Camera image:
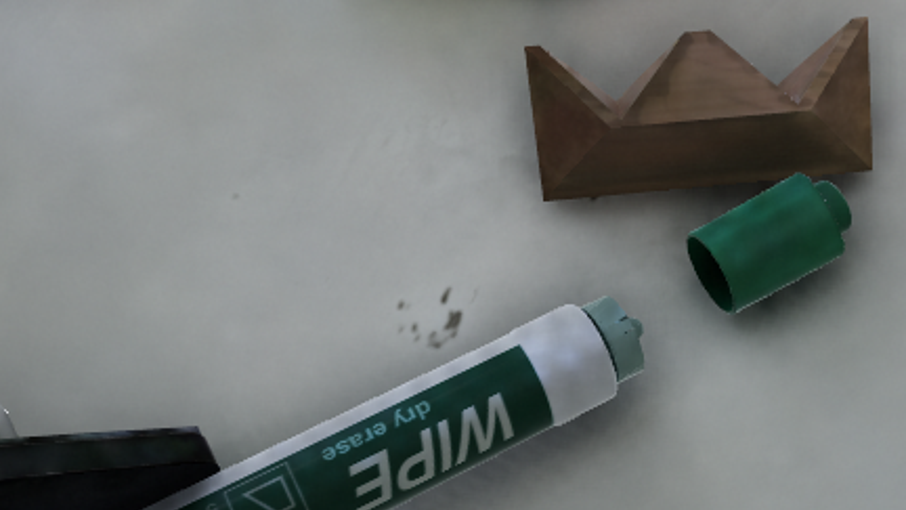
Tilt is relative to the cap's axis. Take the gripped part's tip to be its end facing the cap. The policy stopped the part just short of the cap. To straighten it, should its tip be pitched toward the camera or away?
Its tip should be pitched toward the camera.
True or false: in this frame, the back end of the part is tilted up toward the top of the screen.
True
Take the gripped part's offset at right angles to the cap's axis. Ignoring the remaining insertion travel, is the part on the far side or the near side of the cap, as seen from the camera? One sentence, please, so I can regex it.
It is on the near side.
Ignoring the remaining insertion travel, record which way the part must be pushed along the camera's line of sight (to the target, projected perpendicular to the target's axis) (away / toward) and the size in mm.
Away, 4.2 mm
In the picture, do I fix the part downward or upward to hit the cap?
Fix it upward in the picture.
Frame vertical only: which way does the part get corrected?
Toward the top
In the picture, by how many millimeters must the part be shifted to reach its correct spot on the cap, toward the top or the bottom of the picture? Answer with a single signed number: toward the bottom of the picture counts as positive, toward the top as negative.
-1.8 mm
